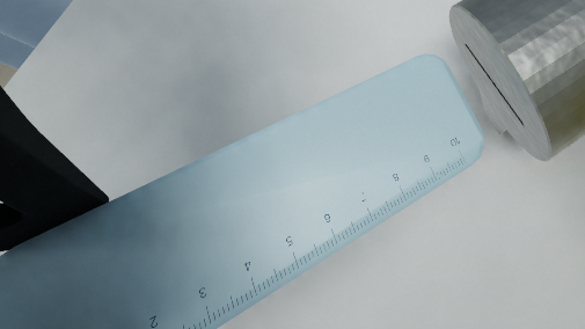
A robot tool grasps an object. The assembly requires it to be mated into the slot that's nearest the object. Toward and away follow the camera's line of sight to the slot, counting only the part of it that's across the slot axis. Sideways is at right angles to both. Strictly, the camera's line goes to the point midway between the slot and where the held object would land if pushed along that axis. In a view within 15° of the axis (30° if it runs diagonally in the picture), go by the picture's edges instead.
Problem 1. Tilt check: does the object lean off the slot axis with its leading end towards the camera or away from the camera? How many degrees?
Away, 8.9 deg

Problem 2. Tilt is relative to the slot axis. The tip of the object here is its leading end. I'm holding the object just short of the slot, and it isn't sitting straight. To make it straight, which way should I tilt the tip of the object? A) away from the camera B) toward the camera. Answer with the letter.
B

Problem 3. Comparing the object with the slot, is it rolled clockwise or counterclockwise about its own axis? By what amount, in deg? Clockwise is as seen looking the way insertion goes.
Clockwise, 17.0 deg

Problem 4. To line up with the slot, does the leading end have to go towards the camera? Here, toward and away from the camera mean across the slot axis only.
No

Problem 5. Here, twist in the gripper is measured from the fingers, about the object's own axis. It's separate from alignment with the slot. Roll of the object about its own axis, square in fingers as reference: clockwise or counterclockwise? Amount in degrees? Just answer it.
Clockwise, 18.2 deg

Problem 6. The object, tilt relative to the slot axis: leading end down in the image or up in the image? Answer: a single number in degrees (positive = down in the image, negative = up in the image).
2.8

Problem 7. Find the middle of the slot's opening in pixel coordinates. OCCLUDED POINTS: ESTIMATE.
(492, 81)

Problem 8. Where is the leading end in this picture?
(464, 96)

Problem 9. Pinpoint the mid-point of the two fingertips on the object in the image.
(82, 306)

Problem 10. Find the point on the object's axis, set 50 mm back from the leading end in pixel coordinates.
(313, 179)

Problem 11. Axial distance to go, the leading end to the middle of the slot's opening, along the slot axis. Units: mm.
13.0 mm

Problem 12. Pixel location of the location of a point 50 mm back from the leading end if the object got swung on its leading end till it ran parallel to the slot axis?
(321, 184)

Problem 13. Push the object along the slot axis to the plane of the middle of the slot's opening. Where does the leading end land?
(497, 75)
